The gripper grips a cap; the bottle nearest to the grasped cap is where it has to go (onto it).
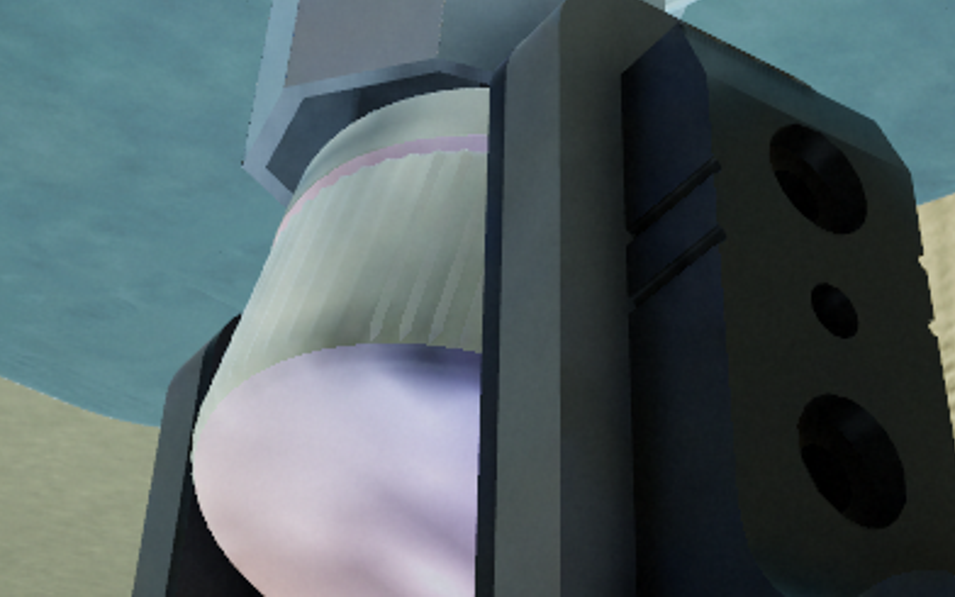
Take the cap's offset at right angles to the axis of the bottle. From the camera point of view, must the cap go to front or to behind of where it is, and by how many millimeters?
To front, 0.6 mm

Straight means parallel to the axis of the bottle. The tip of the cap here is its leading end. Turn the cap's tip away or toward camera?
toward

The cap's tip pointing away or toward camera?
away

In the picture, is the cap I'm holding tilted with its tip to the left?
No

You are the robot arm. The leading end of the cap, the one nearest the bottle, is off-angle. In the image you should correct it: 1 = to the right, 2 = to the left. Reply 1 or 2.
2

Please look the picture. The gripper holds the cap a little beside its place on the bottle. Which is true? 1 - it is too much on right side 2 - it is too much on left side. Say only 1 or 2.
1

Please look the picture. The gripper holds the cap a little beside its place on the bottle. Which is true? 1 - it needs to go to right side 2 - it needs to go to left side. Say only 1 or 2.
2
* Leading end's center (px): (536, 279)
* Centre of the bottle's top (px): (451, 174)
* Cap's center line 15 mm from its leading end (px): (479, 465)
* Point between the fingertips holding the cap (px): (495, 317)
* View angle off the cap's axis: 48°
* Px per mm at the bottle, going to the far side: 7.8
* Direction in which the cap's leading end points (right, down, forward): [0.14, -0.61, 0.78]
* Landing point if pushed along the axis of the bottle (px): (544, 187)
